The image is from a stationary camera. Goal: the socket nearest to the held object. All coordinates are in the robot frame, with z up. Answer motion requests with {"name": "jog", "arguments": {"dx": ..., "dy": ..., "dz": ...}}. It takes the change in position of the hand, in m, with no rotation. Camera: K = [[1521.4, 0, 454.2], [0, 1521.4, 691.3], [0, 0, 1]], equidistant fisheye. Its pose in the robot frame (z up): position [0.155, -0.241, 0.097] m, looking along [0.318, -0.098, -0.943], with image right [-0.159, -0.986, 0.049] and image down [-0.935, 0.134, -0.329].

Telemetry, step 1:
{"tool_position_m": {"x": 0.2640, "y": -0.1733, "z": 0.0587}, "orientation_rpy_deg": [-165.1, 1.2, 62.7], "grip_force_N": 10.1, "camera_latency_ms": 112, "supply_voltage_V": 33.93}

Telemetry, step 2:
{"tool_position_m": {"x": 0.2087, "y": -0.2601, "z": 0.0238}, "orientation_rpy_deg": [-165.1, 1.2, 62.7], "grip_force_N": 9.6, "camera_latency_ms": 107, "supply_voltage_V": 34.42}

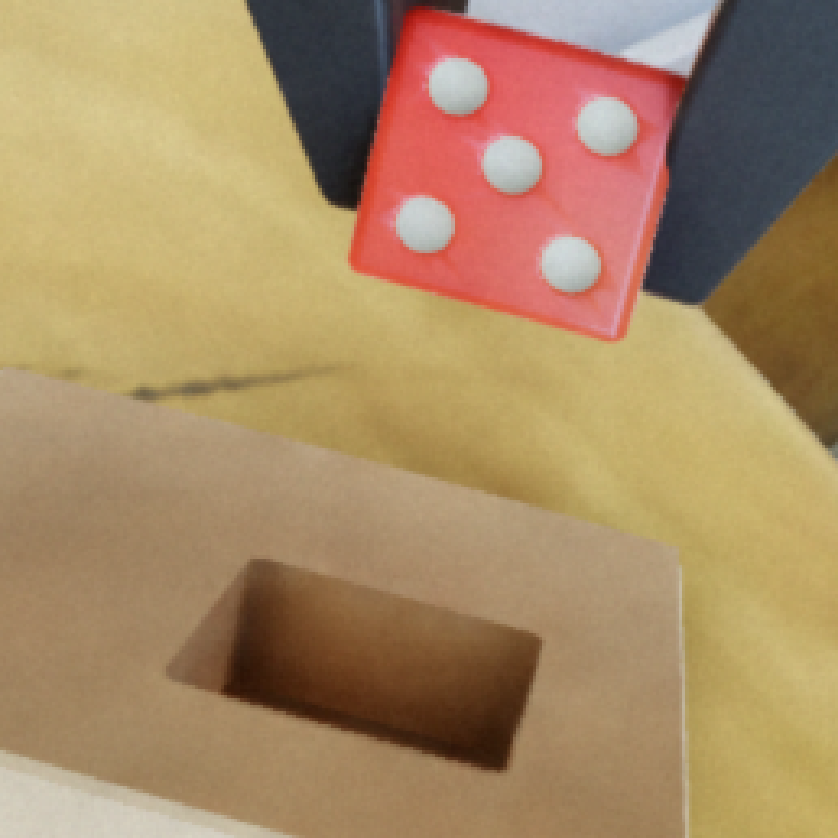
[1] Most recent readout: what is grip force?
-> 9.6 N
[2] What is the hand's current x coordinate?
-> 0.2087 m
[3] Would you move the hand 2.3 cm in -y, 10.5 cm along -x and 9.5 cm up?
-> {"name": "jog", "arguments": {"dx": -0.1050, "dy": -0.0230, "dz": 0.0950}}
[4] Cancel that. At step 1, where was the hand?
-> {"x": 0.2640, "y": -0.1733, "z": 0.0587}
